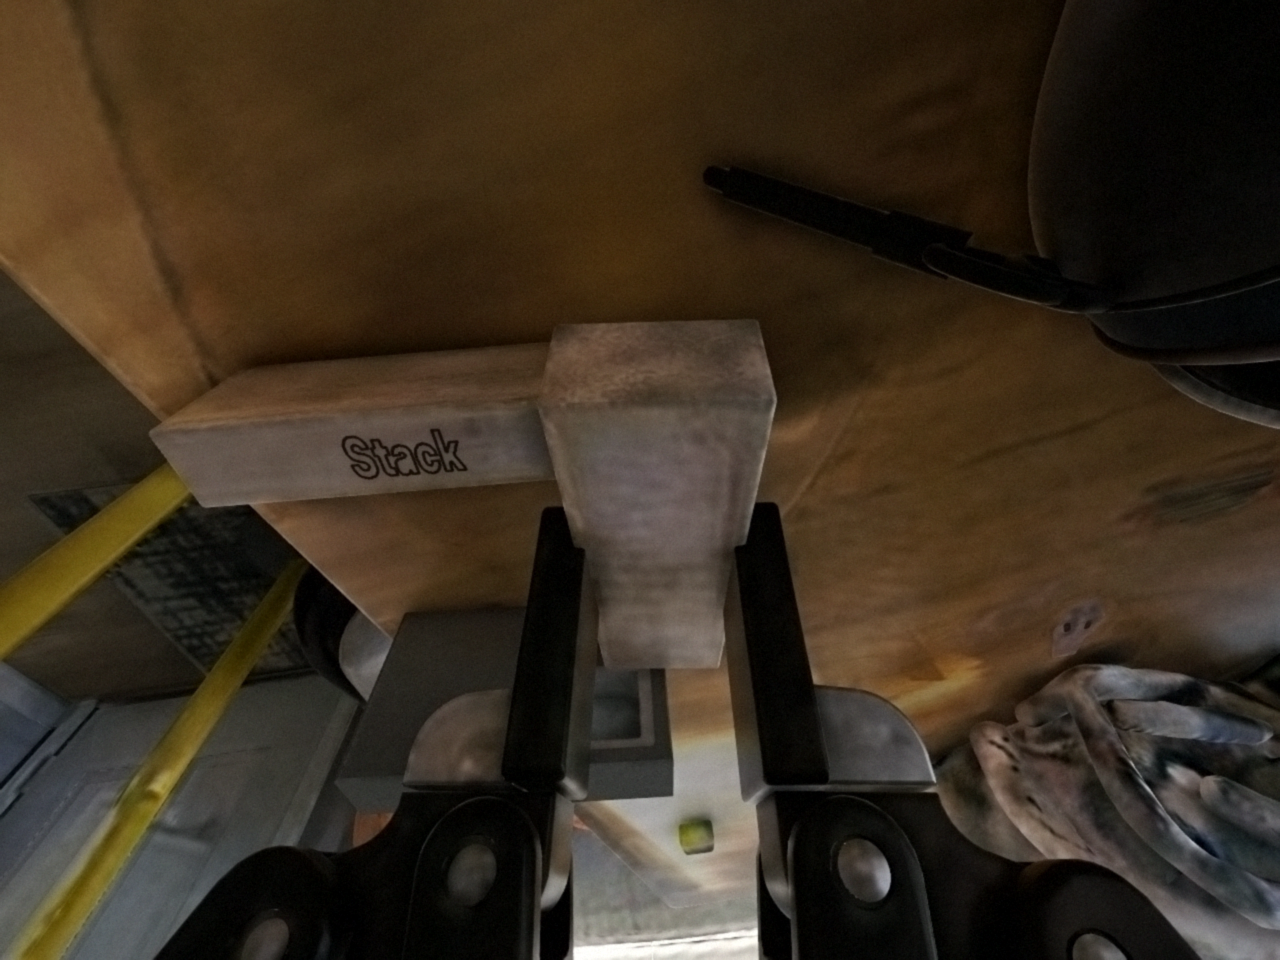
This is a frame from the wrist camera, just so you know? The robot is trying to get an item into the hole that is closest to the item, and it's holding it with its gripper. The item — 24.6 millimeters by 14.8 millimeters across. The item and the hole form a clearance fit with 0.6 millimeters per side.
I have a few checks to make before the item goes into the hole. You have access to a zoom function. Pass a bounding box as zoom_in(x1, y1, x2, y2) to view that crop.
zoom_in(330, 210, 1060, 940)
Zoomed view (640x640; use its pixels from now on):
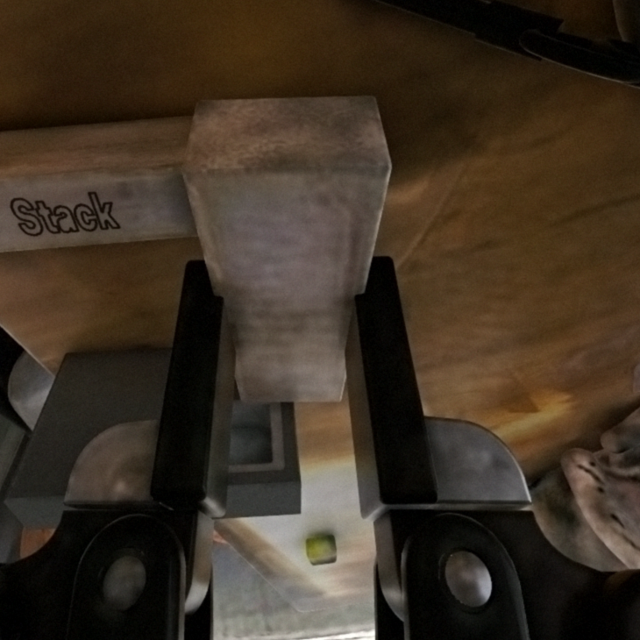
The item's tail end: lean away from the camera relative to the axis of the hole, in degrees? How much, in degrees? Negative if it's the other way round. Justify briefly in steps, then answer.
If it were straight, the item would be seen about 37° from end-on
It's seen about 23° from end-on
Its tail end leans 37 - 23 = 14° toward the camera, so its leading end points away from the camera
=> -14
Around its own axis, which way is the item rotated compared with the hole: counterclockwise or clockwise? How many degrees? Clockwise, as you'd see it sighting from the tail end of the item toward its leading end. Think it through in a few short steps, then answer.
Across its leading end, its midline runs from (242, 373) to (338, 373)
Matched to the hole, that would run from (242, 376) to (338, 370)
So it's rolled about 4° clockwise
=> Clockwise, 4 deg
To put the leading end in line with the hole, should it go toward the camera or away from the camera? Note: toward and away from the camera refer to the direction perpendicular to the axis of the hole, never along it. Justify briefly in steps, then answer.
Leading end at (290, 373), hole at (220, 434)
Gap along the axis ≈ 11.7 mm
Pushed straight in, it lands at (291, 400)
Its miss has a component of 24.8 px away from the camera
Scale that way ≈ 3.47 px/mm
Offset = 24.8 / 3.47 = 7.1 mm
=> Toward
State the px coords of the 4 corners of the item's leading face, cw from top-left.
(244, 347), (336, 346), (341, 402), (240, 402)
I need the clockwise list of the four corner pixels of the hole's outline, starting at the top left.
(174, 409), (270, 403), (272, 462), (165, 469)
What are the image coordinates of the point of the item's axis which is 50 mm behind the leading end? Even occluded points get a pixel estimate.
(288, 252)
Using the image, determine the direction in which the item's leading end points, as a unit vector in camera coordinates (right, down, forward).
[0.04, 0.65, 0.76]
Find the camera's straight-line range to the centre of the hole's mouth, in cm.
12.4 cm
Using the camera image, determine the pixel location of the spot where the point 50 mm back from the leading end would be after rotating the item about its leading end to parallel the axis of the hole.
(287, 207)
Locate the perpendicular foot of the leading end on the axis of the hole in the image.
(215, 407)
